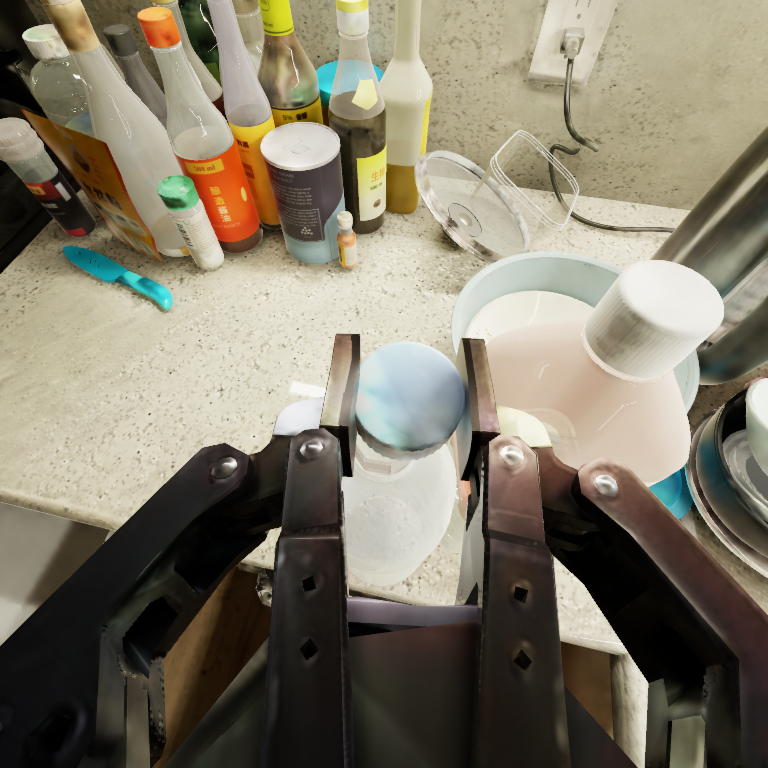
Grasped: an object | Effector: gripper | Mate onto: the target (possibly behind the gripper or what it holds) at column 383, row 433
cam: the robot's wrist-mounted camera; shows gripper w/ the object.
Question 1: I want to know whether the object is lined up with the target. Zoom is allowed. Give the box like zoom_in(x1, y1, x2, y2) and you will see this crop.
zoom_in(250, 270, 510, 530)
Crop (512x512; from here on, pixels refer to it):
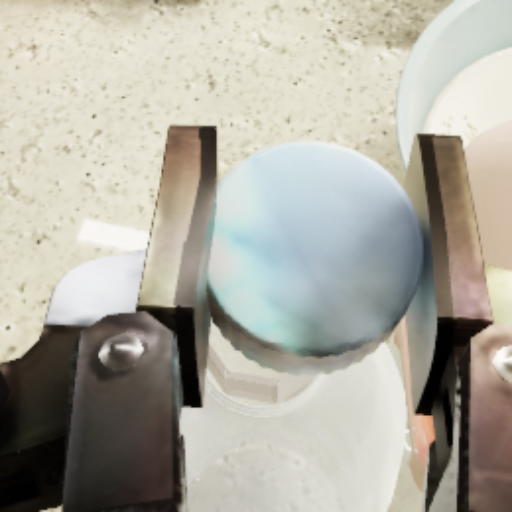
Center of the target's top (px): [262, 321]
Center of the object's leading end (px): [304, 272]
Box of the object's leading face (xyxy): [200, 176, 409, 376]
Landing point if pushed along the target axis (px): [295, 354]
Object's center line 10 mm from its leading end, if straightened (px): [307, 241]
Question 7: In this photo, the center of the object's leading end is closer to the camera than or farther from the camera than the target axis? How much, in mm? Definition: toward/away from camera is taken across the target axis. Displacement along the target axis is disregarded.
Closer, 6.3 mm
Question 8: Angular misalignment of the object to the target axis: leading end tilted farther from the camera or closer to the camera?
Farther
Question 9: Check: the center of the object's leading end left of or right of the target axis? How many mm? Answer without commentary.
Right, 6.7 mm
